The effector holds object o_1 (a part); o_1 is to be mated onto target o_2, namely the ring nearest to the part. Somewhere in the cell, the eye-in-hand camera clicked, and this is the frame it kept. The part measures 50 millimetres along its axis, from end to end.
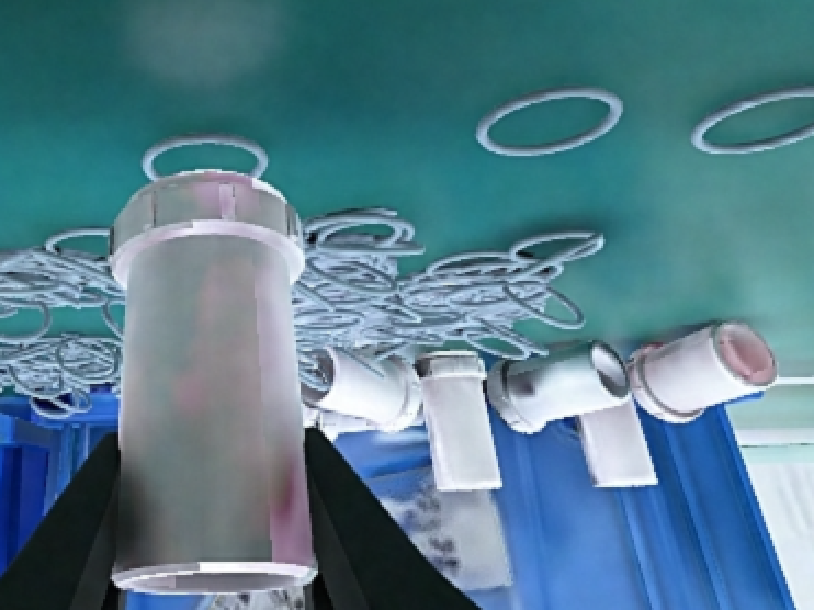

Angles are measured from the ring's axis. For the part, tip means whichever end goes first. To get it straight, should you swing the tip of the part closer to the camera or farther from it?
closer
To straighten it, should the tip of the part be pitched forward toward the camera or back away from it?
The tip should be pitched forward toward the camera.
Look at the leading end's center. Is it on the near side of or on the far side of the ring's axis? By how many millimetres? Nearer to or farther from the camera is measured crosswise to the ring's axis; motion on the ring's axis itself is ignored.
15.4 mm to the near side
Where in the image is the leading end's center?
[206, 212]
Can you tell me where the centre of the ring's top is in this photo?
[204, 167]
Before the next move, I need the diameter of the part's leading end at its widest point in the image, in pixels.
164
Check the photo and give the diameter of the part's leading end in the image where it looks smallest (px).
83
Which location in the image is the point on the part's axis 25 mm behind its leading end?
[210, 368]
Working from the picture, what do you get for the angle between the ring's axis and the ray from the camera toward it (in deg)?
65
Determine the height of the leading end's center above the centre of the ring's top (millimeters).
15.1
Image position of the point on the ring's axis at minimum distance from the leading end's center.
[206, 244]
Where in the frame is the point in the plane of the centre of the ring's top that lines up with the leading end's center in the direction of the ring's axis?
[204, 130]
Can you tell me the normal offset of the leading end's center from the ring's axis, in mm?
15.4
